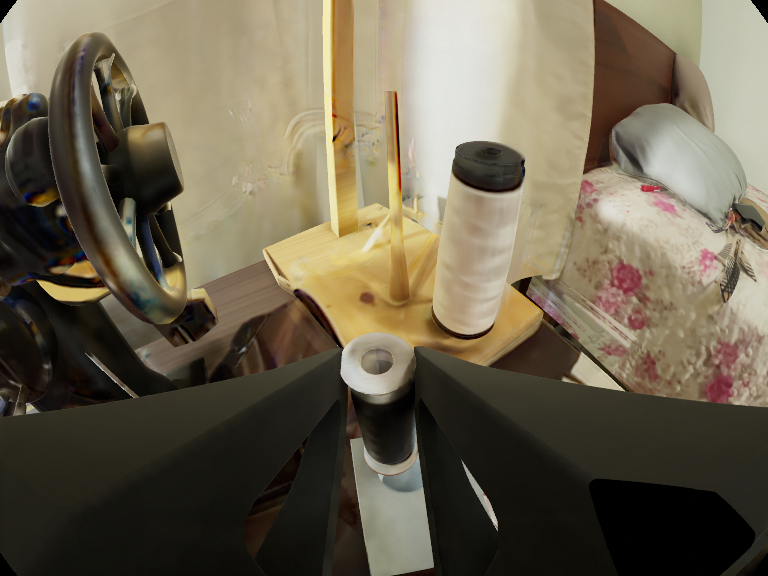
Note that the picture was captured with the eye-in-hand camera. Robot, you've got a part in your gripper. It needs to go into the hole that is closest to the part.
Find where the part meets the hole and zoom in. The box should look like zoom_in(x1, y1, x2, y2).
zoom_in(260, 340, 470, 550)
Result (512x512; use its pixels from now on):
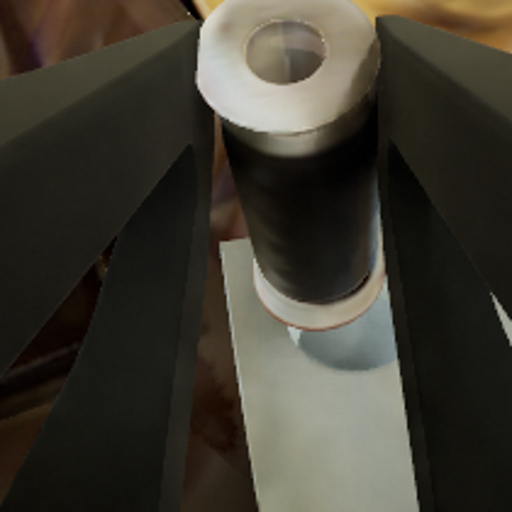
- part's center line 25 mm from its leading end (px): x=307, y=212
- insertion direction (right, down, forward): [0.07, 0.76, 0.64]
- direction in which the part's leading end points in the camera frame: [0.08, 0.76, 0.65]
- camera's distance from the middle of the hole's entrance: 14.1 cm
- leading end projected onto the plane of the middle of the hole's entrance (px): x=323, y=302

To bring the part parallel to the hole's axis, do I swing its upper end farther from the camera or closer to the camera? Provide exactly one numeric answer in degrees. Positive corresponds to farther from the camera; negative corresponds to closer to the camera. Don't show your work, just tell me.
0.4

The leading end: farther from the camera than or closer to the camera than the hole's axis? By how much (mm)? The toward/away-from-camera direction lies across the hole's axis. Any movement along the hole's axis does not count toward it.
2 mm farther
